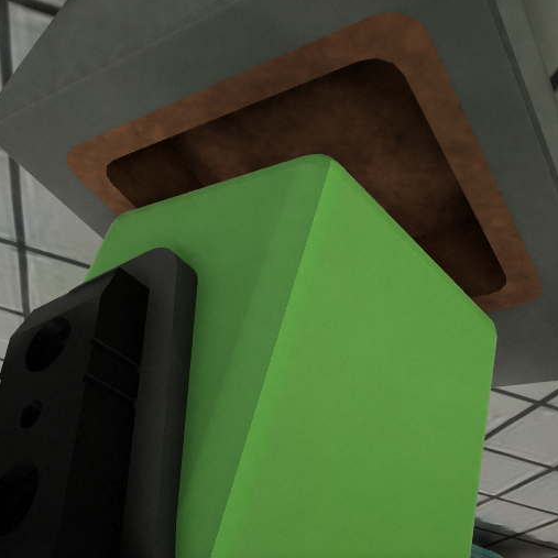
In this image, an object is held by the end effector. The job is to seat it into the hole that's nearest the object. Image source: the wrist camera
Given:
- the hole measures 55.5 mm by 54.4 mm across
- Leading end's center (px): x=304, y=263
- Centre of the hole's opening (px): x=310, y=230
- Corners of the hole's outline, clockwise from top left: x=95, y=167, x=390, y=48, x=513, y=290, x=265, y=334
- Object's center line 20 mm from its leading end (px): x=271, y=374
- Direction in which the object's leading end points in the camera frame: [0.28, -0.84, 0.47]
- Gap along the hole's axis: 7.7 mm
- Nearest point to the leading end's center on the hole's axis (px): x=304, y=264
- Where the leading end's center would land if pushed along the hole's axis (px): x=310, y=229

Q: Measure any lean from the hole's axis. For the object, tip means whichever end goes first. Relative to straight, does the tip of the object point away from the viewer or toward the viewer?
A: toward

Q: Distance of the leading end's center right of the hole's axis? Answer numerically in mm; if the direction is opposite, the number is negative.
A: -0.1

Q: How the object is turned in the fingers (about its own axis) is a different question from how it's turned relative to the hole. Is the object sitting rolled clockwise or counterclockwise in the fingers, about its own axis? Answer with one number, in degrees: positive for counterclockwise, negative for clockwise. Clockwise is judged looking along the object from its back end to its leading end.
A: +8

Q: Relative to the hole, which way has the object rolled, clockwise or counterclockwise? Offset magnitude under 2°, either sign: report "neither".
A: Counterclockwise

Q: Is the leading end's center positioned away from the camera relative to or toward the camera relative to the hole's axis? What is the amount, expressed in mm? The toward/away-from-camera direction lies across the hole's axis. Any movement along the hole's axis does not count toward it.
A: 0.3 mm toward
